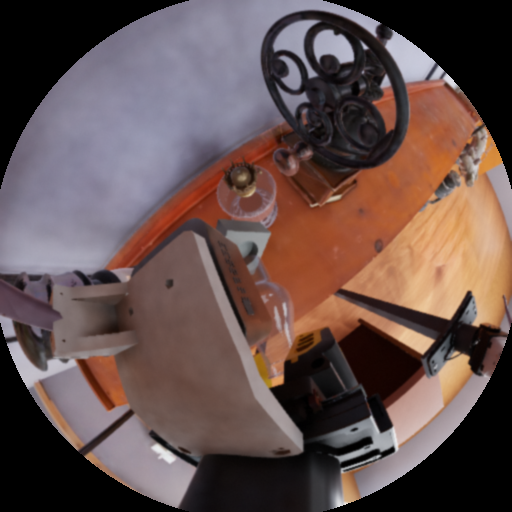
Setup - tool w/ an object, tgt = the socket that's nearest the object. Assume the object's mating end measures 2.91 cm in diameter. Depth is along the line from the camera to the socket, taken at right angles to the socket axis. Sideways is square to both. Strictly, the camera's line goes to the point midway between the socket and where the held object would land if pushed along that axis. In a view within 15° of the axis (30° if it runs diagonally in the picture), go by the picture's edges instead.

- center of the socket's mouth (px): [244, 255]
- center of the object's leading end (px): [248, 263]
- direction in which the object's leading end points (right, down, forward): [-0.30, -0.76, 0.58]
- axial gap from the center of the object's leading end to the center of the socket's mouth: 13 mm
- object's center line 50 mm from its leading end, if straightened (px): [276, 300]
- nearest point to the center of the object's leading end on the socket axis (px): [249, 262]
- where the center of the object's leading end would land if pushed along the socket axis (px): [242, 256]
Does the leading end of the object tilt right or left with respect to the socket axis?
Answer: right
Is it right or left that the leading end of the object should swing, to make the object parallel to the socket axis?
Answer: left
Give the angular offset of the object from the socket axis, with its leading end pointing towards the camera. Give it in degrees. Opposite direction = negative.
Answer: 4
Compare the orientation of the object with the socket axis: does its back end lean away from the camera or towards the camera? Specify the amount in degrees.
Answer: away, 4°
